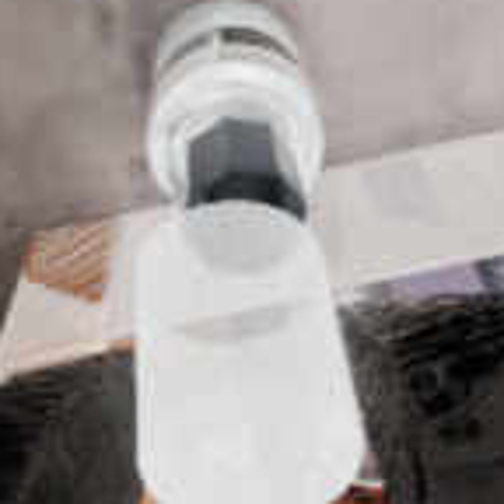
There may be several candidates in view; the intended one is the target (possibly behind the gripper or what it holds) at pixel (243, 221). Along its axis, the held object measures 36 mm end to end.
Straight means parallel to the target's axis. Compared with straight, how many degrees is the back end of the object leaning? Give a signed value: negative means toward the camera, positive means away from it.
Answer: +15°
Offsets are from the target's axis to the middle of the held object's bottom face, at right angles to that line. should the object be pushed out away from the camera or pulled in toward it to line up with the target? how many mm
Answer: pushed out away from the camera, 11.7 mm
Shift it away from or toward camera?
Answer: Away
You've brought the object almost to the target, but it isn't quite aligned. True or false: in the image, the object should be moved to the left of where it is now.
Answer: False
